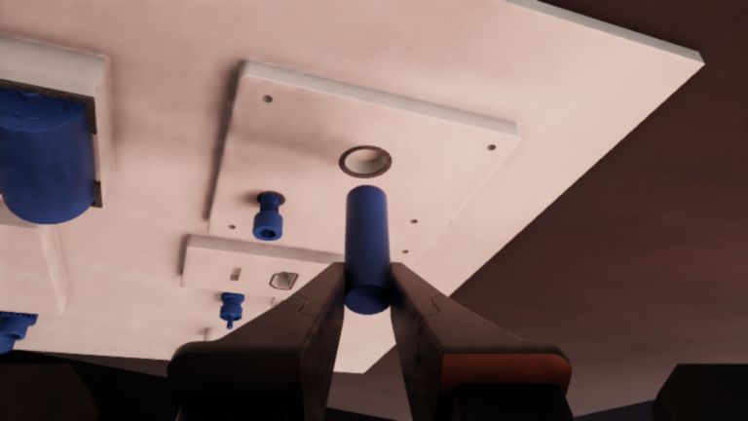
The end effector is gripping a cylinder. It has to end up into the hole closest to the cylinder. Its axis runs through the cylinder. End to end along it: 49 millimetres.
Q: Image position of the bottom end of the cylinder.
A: (366, 199)
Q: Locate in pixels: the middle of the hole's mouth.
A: (365, 162)
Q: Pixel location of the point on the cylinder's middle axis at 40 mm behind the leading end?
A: (367, 279)
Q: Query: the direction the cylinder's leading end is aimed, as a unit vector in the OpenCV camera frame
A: [-0.01, -0.69, 0.72]
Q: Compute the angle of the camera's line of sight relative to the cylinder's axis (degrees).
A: 42°
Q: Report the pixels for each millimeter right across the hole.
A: 2.4
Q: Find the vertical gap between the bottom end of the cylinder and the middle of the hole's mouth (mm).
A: 19.9 mm
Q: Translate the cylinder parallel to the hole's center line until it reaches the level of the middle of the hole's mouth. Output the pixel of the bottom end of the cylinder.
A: (365, 159)
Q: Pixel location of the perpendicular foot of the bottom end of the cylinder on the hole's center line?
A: (367, 202)
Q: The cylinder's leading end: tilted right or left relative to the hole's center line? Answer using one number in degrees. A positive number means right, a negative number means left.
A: 1
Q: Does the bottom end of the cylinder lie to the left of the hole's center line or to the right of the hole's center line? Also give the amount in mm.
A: Left, 0.1 mm
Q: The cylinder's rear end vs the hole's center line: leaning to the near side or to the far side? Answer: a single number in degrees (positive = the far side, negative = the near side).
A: -13
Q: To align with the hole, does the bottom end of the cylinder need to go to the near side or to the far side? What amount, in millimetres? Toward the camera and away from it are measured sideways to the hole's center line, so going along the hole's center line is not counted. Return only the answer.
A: Far side, 2.3 mm
